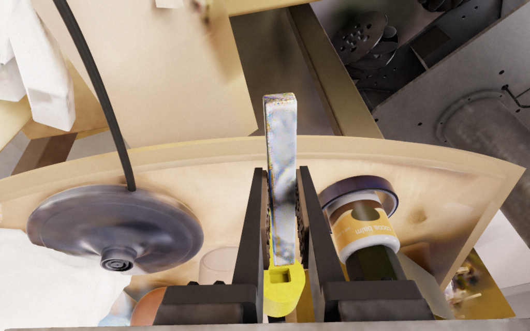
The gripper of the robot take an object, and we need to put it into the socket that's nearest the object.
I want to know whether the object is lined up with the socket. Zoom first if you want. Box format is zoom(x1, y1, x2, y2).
zoom(230, 210, 340, 320)
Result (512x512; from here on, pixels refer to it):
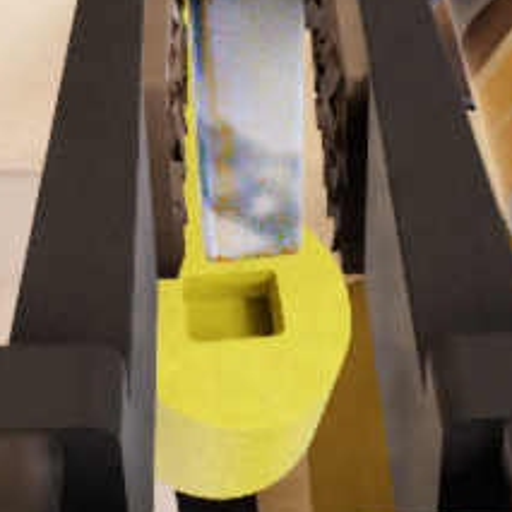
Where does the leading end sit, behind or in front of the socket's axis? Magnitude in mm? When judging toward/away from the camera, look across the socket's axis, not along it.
1.6 mm in front
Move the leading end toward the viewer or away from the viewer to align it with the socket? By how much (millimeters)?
1.6 mm away
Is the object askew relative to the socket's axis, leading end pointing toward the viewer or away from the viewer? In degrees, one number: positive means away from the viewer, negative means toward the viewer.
-6.2
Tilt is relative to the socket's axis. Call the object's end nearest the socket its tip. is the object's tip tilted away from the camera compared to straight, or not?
no
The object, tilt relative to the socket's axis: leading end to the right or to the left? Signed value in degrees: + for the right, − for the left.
+8.3
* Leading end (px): [249, 235]
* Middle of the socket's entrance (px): [233, 305]
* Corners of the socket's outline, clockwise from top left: [180, 276], [275, 269], [286, 334], [188, 343]
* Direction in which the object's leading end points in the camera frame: [0.05, 0.77, 0.63]
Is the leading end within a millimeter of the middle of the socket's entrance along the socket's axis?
No
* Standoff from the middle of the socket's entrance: 27.8 mm
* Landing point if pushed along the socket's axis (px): [231, 314]
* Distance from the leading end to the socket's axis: 1.6 mm
